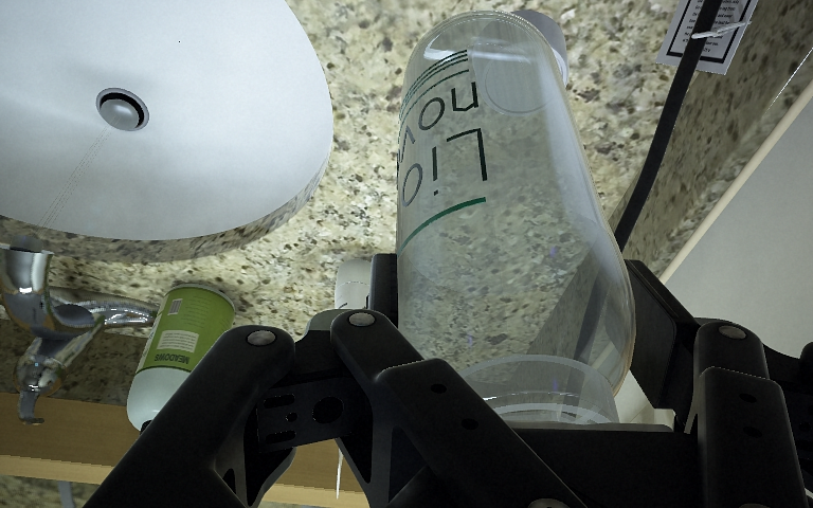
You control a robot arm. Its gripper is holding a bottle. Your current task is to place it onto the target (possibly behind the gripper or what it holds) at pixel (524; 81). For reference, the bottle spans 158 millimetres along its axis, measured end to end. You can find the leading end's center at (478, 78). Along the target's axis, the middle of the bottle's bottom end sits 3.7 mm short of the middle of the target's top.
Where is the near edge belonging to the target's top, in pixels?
(518, 40)
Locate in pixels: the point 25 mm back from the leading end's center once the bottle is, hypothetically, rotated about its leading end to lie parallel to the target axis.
(483, 117)
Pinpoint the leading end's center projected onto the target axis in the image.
(525, 86)
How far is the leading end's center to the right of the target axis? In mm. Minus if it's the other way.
-16.1
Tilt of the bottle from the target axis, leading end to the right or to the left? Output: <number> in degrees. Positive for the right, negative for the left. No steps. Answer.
-1
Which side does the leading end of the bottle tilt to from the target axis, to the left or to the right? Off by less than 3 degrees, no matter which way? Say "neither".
neither
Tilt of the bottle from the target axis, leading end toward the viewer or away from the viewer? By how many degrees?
1 degree toward
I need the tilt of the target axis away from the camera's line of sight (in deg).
32
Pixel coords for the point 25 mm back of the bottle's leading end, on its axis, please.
(484, 118)
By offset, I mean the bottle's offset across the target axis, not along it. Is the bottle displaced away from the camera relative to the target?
No
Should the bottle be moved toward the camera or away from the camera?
away from the camera
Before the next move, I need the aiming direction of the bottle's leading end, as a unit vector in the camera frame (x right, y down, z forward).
[0.00, -0.74, 0.67]
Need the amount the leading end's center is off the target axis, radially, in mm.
17.7
